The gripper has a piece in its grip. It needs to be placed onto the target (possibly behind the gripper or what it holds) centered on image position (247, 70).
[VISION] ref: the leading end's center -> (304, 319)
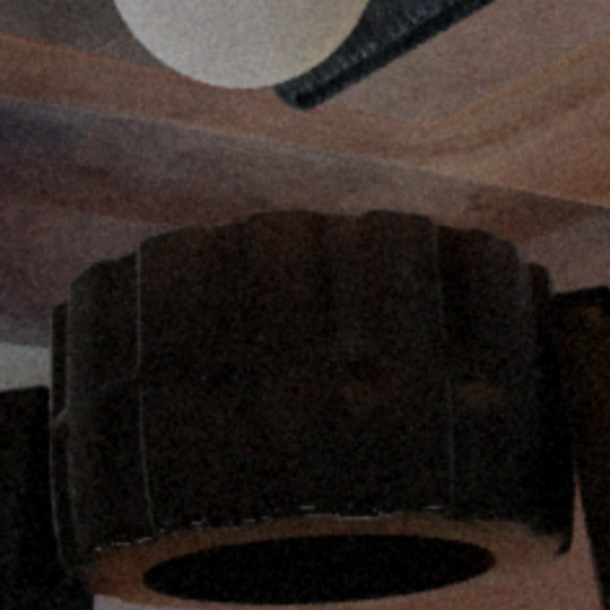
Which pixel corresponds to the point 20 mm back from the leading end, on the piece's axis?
(313, 476)
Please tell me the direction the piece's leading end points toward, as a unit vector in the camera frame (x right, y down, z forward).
[-0.05, -0.94, 0.33]
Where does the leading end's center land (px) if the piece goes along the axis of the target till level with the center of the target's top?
(290, 68)
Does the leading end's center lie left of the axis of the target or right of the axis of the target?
right
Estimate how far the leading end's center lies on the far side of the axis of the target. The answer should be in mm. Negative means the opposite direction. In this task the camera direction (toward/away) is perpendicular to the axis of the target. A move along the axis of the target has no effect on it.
0
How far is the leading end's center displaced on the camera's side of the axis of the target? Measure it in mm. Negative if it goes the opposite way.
0
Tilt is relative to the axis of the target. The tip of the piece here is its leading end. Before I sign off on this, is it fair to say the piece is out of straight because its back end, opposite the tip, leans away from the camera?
No
